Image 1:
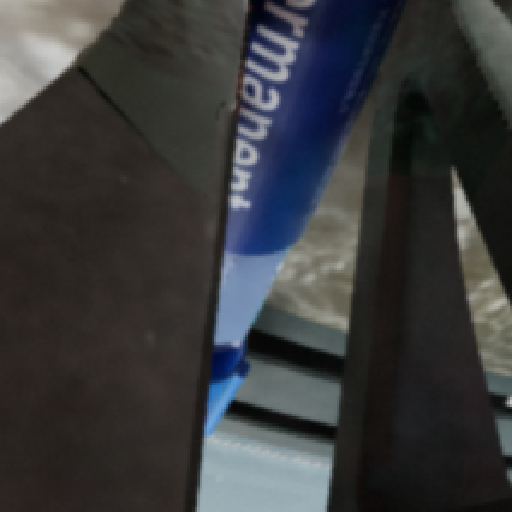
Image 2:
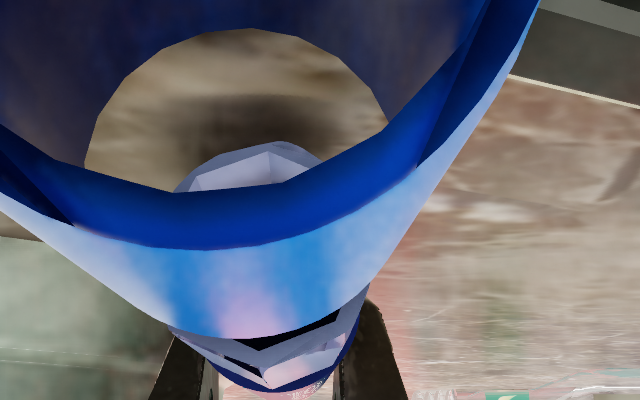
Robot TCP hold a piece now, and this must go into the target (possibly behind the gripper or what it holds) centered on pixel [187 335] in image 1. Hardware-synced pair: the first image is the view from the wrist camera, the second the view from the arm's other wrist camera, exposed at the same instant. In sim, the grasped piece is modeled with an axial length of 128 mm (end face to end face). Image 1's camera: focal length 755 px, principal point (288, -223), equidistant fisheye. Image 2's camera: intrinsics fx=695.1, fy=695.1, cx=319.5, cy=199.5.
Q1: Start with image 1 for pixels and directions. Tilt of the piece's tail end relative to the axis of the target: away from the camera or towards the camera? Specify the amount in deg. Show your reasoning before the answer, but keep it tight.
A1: If it were straight, the piece would be seen about 37° from end-on
It's seen about 35° from end-on
Its tail end leans 37 - 35 = 2° towards the camera, so its leading end points away from the camera
Answer: 2 deg towards
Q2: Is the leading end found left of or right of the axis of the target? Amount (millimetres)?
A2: 0.3 mm left
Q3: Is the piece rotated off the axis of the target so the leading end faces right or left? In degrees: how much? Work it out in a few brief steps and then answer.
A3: Leading end at (197, 308)
50 mm back along its center line: (285, 78)
If it were straight, that would be at (294, 75)
The difference has a component of 7.1 px left
At about 8.51 px/mm, that's 7.1 / 8.51 = 0.8 mm
Its tail end leans asin(0.8 / 50) = 1° that way, so its leading end points right
Answer: 1 deg right
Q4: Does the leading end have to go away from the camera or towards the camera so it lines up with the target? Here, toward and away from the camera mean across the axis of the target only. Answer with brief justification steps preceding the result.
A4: Image 1: leading end at (197, 308), target at (187, 335)
Image 2: leading end at (262, 247), target at (243, 167)
Let g be the gap along the axis, d the offset away from image 1's camera, and s the offset to the right in image 1
s ≈ -0.3 mm
In image 1 it looks 4.9 mm out along the axis: 0.57 g + 0.82 d = 4.9
In image 2 it looks 6.3 mm out along the axis: 0.33 g - 0.94 d + 0.04 s = 6.3
Solving: g = 12.1 mm, d = -2.5 mm
Answer: Away
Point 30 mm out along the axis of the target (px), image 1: (232, 231)
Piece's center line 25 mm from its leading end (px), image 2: (273, 300)
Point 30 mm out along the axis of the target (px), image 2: (259, 263)
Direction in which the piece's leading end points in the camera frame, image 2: [0.03, -0.30, -0.95]
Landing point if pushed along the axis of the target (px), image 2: (256, 203)
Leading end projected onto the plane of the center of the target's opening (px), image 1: (181, 345)
